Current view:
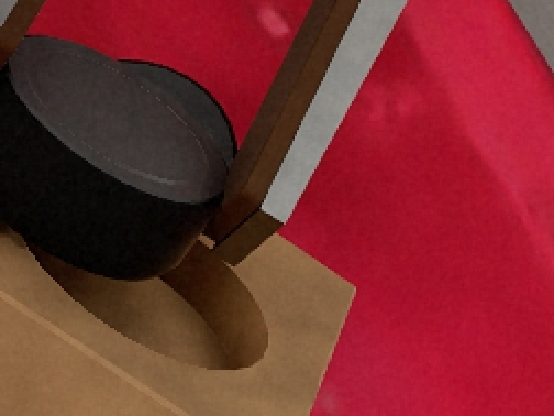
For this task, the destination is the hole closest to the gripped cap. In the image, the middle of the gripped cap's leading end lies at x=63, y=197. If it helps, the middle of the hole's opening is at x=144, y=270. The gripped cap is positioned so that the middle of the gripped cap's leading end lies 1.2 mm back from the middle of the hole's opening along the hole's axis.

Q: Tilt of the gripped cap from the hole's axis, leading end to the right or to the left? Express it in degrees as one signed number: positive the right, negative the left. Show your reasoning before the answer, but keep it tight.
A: Leading end at x=63, y=197
10 mm back along its center line: x=104, y=139
If it were straight, that would be at x=103, y=138
The difference has a component of 0.8 px to the right
At about 7.79 px/mm, that's 0.8 / 7.79 = 0.1 mm
Its tail end leans asin(0.1 / 10) = 1° that way, so its leading end points to the left
=> -1

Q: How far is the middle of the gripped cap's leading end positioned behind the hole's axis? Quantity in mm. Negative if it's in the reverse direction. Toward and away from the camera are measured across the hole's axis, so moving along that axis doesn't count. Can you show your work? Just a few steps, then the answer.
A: Leading end at x=63, y=197, hole at x=144, y=270
Gap along the axis ≈ 1.2 mm
Pushed straight in, it lands at x=58, y=204
Its miss has a component of 7.8 px away from the viewer
Scale that way ≈ 3.18 px/mm
Offset = 7.8 / 3.18 = 2.5 mm
=> +2.5

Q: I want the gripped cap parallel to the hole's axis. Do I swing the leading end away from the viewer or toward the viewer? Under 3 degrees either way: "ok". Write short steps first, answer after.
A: Leading end at x=63, y=197
10 mm back along its center line: x=104, y=139
If it were straight, that would be at x=103, y=138
The difference has a component of 0.4 px toward the viewer
At about 2.95 px/mm, that's 0.4 / 2.95 = 0.1 mm
Its tail end leans asin(0.1 / 10) = 1° that way, so its leading end points away from the viewer
=> ok
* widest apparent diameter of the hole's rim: 296 px
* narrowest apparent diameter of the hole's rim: 123 px
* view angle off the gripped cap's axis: 65 degrees
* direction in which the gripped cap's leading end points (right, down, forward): [-0.59, 0.75, 0.29]
